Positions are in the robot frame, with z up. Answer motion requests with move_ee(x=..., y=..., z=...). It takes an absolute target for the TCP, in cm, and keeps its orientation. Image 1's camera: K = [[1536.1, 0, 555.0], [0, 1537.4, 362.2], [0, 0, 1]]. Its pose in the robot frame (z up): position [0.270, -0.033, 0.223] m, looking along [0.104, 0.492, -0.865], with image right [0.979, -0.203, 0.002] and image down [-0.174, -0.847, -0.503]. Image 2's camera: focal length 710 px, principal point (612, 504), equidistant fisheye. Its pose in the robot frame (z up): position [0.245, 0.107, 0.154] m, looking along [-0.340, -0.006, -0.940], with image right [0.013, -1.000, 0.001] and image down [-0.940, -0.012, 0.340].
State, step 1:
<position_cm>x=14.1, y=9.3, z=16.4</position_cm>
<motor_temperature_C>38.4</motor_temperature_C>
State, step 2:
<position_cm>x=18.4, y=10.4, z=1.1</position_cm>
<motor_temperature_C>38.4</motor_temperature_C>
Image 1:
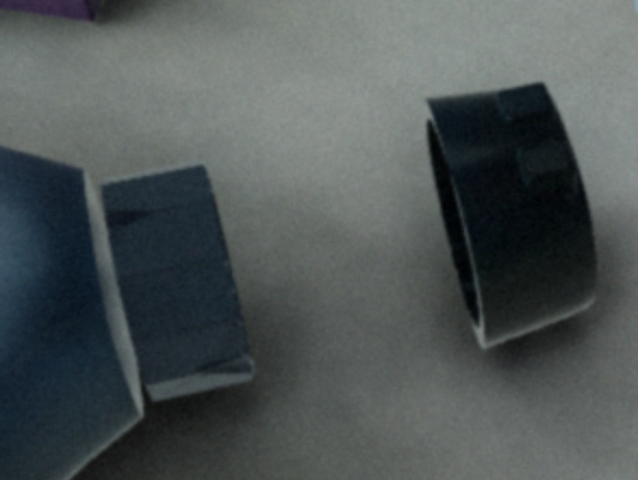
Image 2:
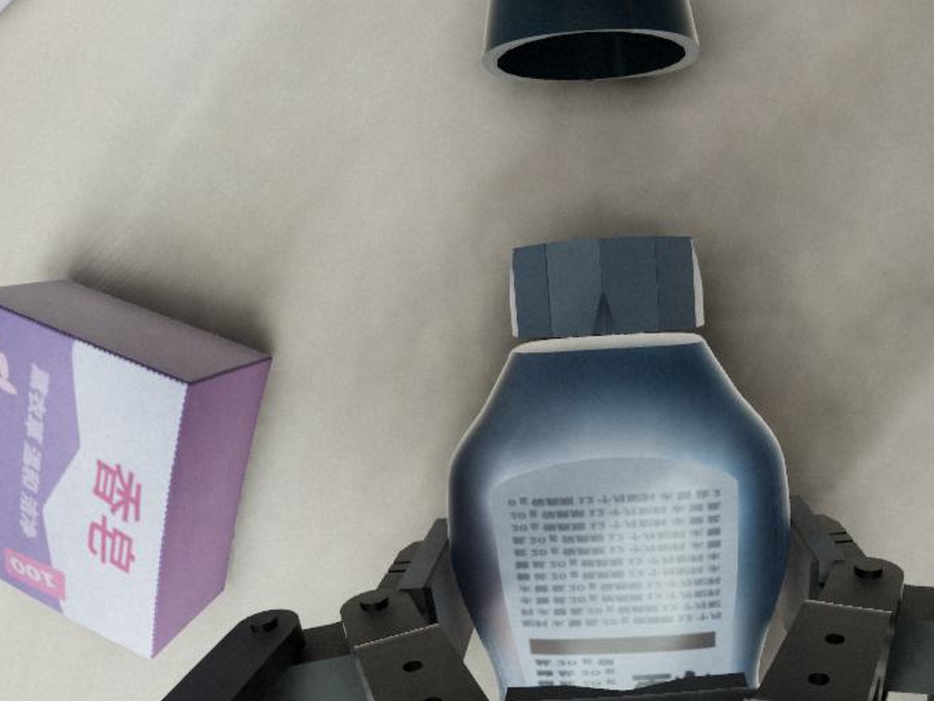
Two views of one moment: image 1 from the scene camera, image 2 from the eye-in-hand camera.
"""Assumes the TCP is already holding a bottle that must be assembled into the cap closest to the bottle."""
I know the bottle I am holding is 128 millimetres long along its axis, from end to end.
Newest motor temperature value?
38.4 C
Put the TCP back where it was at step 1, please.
move_ee(x=14.1, y=9.3, z=16.4)
